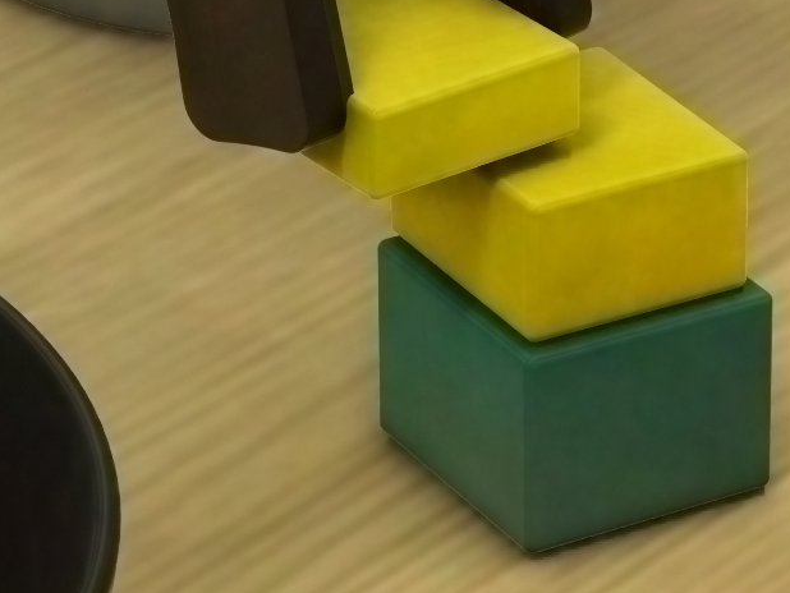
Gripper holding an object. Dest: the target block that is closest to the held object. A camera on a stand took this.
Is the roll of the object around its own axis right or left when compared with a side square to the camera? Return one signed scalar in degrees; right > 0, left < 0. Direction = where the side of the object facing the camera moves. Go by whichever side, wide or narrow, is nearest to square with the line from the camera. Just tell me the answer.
+35.2
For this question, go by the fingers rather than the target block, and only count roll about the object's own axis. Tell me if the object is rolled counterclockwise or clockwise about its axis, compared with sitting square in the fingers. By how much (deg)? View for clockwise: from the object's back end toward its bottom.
Clockwise, 5.8°
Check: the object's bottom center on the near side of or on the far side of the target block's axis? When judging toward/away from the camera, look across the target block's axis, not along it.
Near side
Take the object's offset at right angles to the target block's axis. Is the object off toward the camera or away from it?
toward
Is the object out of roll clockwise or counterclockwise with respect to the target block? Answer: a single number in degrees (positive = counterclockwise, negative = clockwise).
+6.8
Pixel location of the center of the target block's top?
(567, 122)
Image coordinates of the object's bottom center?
(393, 117)
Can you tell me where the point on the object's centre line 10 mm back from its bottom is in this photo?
(392, 35)
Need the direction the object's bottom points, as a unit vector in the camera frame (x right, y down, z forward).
[0.02, 0.89, 0.45]
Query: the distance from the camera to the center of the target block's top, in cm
70.0 cm
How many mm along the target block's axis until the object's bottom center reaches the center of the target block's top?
2.2 mm
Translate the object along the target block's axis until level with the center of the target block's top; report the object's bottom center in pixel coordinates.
(393, 135)
